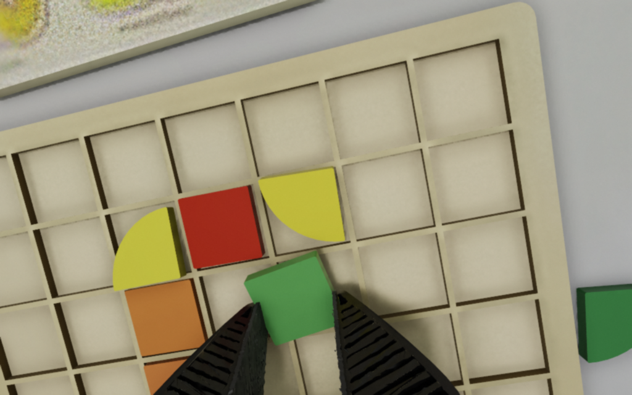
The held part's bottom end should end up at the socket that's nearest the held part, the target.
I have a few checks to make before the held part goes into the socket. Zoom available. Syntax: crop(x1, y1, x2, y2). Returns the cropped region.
crop(160, 170, 380, 390)
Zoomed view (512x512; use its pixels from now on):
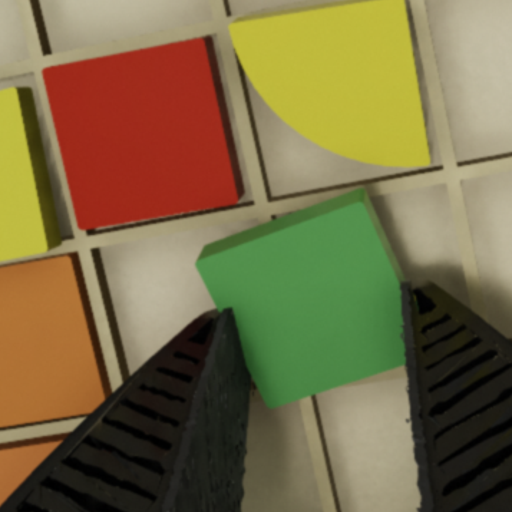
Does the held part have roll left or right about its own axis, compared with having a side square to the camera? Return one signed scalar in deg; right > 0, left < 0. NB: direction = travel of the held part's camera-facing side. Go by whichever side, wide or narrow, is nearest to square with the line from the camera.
-34
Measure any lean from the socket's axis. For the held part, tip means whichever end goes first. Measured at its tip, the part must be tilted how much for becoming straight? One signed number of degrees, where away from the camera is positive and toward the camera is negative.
+8°
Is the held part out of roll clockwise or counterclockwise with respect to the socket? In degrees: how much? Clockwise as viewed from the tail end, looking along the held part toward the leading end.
counterclockwise, 10 deg
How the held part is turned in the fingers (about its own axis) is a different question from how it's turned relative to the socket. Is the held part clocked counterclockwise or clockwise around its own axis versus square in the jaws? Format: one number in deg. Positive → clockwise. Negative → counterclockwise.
-12
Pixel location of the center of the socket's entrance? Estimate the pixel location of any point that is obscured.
(375, 283)
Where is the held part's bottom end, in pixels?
(317, 292)
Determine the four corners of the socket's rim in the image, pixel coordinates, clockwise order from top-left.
(269, 214), (446, 181), (481, 353), (306, 381)
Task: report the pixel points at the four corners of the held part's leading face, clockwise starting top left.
(201, 246), (364, 186), (431, 337), (273, 389)
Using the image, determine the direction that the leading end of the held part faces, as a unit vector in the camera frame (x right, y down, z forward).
[0.06, -0.26, 0.96]
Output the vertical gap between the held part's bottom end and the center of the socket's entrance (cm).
0.63 cm
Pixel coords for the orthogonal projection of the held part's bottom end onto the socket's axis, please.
(372, 299)
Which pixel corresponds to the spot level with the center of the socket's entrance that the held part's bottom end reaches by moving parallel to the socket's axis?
(322, 276)
